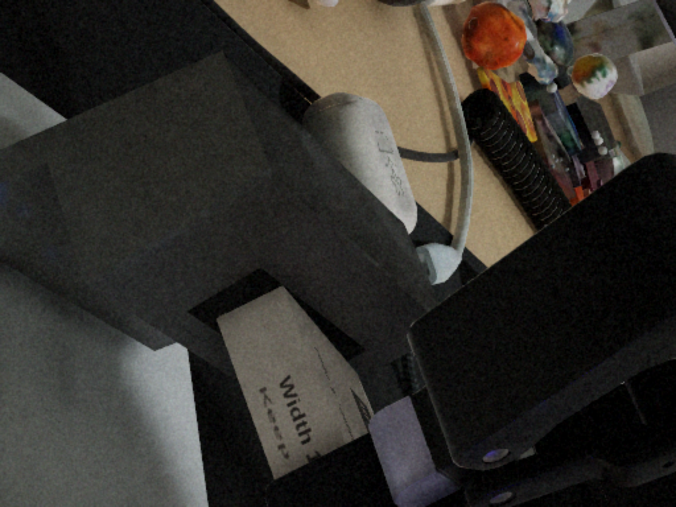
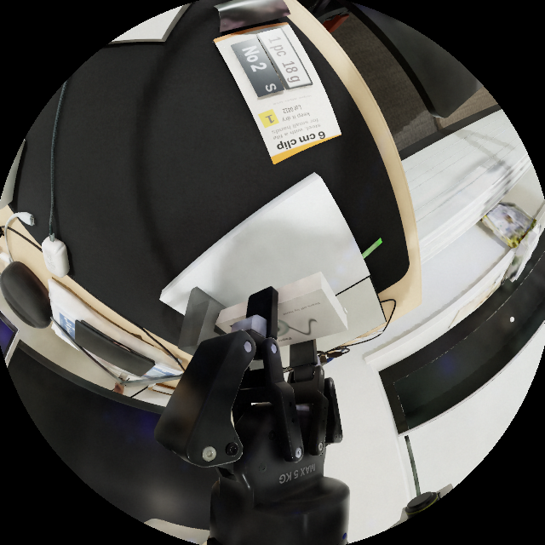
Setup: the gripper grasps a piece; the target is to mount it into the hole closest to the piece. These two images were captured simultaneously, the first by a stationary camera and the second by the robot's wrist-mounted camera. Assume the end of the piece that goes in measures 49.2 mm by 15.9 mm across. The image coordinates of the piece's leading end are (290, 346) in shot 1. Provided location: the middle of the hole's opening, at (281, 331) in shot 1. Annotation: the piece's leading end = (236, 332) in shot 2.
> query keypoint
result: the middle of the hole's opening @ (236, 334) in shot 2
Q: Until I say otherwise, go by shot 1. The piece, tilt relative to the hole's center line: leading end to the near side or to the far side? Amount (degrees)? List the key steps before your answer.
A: Leading end at (290, 346)
20 mm back along its center line: (319, 422)
If it were straight, that would be at (319, 422)
The difference has a component of 0.3 px to the far side
At about 2.16 px/mm, that's 0.3 / 2.16 = 0.1 mm
Its back end leans asin(0.1 / 20) = 0° that way
Final answer: 0 degrees

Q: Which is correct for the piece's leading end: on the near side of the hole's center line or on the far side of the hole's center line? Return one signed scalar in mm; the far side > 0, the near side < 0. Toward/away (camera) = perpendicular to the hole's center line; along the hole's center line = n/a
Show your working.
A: Shot 1: leading end at (290, 346), hole at (281, 331)
Shot 2: leading end at (236, 332), hole at (236, 334)
Let g be the gap along the axis, d the offset away from shot 1's camera, and s the offset to the right in shot 1
s ≈ 0.6 mm
In shot 1 it looks 3.7 mm out along the axis: 0.86 g + 0.51 d = 3.7
In shot 2 it looks 0.5 mm out along the axis: 0.73 g - 0.42 d - 0.54 s = 0.5
Solving: g = 2.7 mm, d = 2.7 mm
Final answer: 2.7

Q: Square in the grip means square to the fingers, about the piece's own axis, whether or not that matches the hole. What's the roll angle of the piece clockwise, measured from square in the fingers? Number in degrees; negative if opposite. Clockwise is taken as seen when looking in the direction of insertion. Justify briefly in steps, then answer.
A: Across its leading end, its midline runs from (258, 362) to (321, 330)
Square in the fingers, that would run from (260, 363) to (320, 329)
So it's rolled about 7° clockwise
Final answer: 7

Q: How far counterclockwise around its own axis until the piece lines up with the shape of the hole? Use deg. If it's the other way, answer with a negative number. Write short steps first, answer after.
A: Across its leading end, its midline runs from (258, 362) to (321, 330)
Matched to the hole, that would run from (260, 364) to (320, 329)
So it's rolled about 7° clockwise
Final answer: 7
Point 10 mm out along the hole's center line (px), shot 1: (295, 368)
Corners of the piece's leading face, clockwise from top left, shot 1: (215, 317), (282, 284), (357, 372), (297, 402)
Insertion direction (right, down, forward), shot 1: [-0.32, -0.78, 0.54]
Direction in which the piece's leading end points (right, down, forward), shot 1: [-0.33, -0.78, 0.53]
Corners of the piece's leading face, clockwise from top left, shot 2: (220, 309), (255, 338), (252, 352), (214, 324)
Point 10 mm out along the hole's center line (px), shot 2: (244, 332)
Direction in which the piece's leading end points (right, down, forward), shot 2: [-0.81, 0.36, 0.46]
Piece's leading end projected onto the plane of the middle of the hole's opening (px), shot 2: (234, 333)
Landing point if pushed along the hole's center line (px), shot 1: (286, 336)

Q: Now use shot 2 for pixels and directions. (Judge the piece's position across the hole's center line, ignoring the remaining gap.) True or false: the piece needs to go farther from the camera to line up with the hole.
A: True

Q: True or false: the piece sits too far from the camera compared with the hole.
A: False
